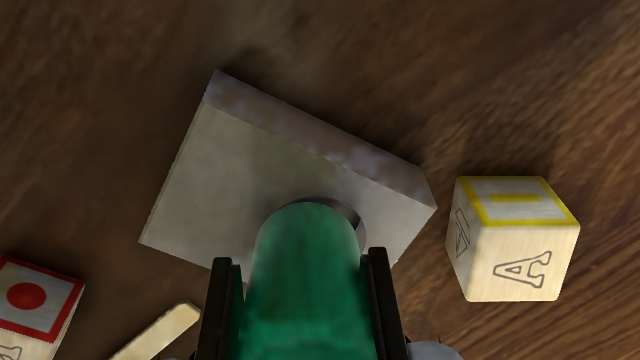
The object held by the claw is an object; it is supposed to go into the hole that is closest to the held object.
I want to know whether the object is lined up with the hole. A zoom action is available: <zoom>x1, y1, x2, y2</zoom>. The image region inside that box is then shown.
<zoom>160, 100, 420, 360</zoom>
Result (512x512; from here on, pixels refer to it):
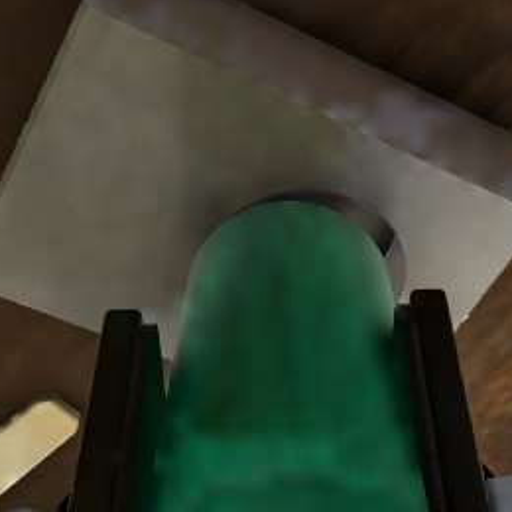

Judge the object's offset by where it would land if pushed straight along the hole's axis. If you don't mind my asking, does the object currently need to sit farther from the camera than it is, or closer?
farther

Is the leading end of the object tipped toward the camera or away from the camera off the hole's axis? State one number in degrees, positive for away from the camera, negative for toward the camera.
9

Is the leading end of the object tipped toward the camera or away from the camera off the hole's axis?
away

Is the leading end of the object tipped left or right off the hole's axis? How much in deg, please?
0 degrees

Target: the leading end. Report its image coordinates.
[288, 291]

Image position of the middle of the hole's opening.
[305, 275]

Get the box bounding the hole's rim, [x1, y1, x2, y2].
[204, 190, 406, 352]

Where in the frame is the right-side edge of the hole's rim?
[406, 271]

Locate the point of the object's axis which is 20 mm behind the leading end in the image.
[289, 366]

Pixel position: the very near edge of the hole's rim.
[303, 189]

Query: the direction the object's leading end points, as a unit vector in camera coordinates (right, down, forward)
[-0.03, -0.36, 0.93]

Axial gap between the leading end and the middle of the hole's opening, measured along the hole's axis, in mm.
6 mm

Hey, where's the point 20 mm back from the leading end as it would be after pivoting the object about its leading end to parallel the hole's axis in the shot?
[290, 387]

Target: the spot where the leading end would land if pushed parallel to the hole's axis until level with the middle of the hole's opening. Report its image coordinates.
[288, 267]
